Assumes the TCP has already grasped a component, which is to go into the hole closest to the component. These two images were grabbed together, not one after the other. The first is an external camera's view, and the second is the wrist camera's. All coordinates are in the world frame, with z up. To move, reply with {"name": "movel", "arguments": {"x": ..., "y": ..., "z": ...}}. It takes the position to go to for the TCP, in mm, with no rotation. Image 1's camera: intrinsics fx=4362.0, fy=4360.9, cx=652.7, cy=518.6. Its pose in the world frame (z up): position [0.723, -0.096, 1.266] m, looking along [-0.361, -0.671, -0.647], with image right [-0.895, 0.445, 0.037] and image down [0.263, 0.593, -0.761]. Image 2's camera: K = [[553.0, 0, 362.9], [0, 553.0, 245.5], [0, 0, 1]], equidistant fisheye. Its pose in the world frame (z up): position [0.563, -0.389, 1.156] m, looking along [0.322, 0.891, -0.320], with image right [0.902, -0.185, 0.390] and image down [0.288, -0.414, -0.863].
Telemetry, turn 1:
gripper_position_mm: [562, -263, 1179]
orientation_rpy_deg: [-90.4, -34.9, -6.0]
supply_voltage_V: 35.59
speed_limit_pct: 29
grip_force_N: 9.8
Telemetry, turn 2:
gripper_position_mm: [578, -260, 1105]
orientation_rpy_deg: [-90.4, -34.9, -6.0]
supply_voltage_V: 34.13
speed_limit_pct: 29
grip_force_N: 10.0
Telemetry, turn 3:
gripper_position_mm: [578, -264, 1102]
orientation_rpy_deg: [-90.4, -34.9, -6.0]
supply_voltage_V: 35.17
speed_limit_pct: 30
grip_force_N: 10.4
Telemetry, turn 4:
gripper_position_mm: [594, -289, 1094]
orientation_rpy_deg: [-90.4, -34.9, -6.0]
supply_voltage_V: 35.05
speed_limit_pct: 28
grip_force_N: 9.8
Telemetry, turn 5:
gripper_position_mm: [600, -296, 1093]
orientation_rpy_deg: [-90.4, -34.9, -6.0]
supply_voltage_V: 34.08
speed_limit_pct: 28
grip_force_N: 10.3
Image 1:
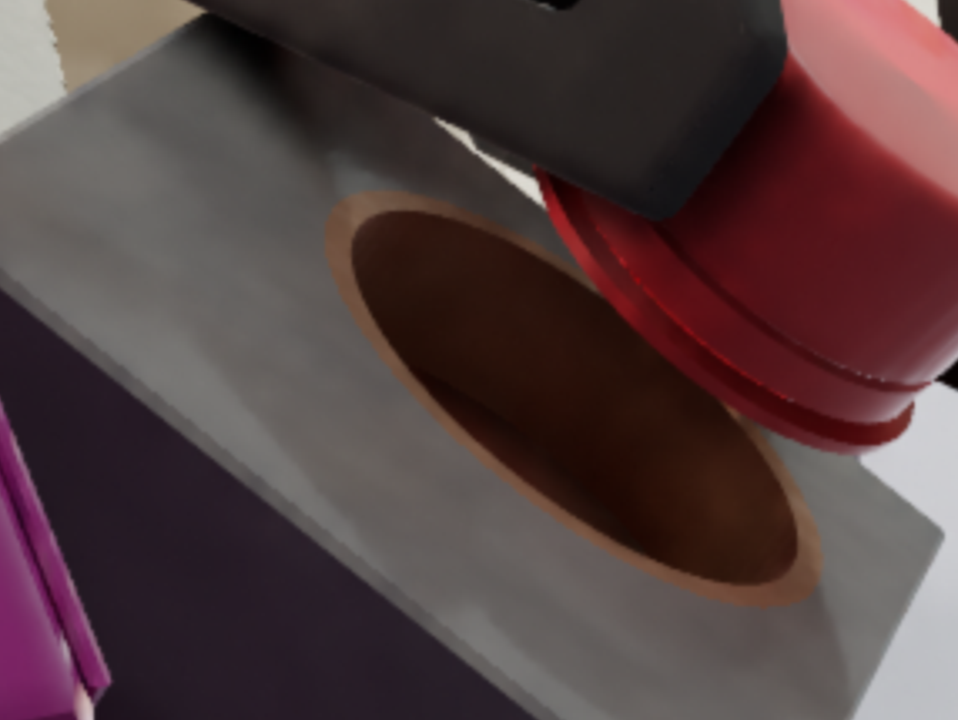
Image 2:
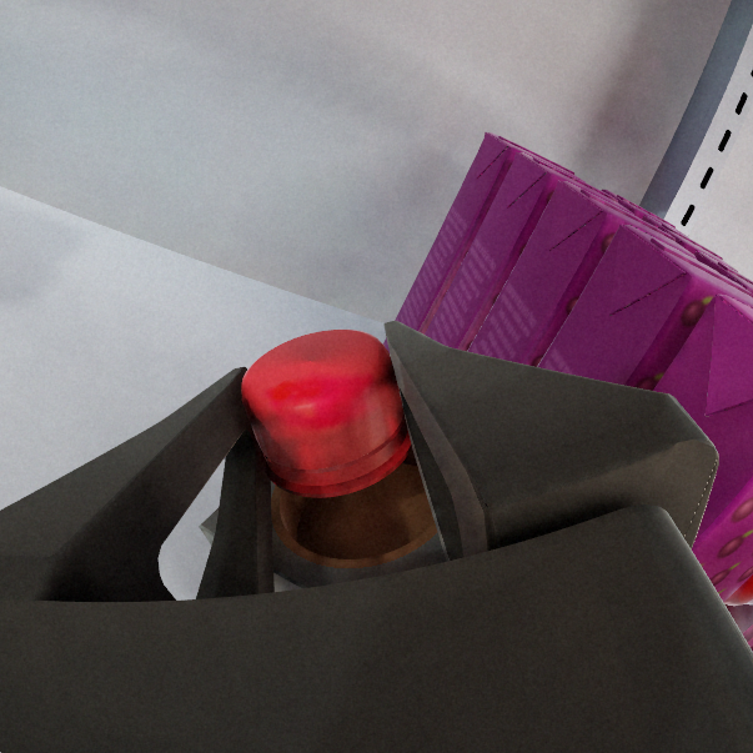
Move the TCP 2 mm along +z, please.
{"name": "movel", "arguments": {"x": 600, "y": -296, "z": 1095}}
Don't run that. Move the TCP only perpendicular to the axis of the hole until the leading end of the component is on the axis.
{"name": "movel", "arguments": {"x": 602, "y": -298, "z": 1094}}
